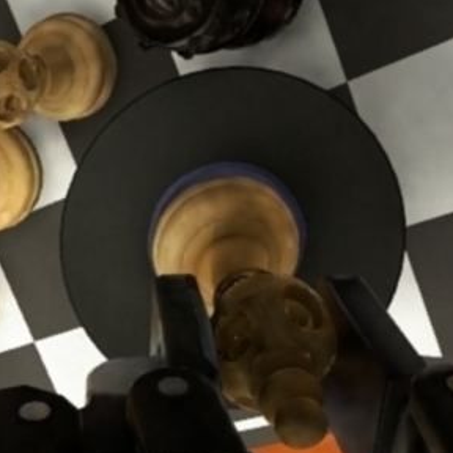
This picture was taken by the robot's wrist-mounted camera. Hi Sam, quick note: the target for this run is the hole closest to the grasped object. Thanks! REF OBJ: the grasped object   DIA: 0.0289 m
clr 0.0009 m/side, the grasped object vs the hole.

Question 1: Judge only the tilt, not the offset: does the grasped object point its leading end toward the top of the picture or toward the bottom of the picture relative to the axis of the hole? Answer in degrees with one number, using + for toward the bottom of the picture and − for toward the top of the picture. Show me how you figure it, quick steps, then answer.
Leading end at (222,242)
50 mm back along its center line: (274,365)
If it were straight, that would be at (208,230)
The difference has a component of 136.4 px toward the bottom of the picture
At about 6.43 px/mm, that's 136.4 / 6.43 = 21.2 mm
Its tail end leans asin(21.2 / 50) = 25° that way, so its leading end points toward the top of the picture
Final answer: -25
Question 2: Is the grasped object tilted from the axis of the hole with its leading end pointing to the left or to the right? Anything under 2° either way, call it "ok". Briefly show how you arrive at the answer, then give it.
Leading end at (222,242)
50 mm back along its center line: (274,365)
If it were straight, that would be at (208,230)
The difference has a component of 68.6 px to the right
At about 6.55 px/mm, that's 68.6 / 6.55 = 10.5 mm
Its tail end leans asin(10.5 / 50) = 12° that way, so its leading end points to the left
Final answer: Left
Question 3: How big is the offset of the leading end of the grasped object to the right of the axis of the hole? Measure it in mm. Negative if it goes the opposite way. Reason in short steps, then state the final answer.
Leading end at (222,242), hole at (225,241)
Gap along the axis ≈ 8.9 mm
Pushed straight in, it lands at (224,243)
Its miss has a component of 1.3 px to the left
Scale that way ≈ 4.74 px/mm
Offset = 1.3 / 4.74 = 0.3 mm
Final answer: -0.3
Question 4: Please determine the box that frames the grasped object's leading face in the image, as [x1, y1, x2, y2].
[152, 174, 292, 304]
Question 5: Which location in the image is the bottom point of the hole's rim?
(223,313)
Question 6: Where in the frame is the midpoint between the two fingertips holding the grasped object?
(251,321)
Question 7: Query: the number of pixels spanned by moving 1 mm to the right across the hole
4.7
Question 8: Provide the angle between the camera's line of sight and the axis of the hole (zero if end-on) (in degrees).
3°
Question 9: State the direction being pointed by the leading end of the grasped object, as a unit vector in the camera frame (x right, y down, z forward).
[0.00, -0.52, 0.86]
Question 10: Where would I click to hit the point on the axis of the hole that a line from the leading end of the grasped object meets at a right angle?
(223,239)
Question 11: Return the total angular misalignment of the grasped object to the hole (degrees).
28°
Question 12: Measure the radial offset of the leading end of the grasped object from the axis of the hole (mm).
0.7 mm
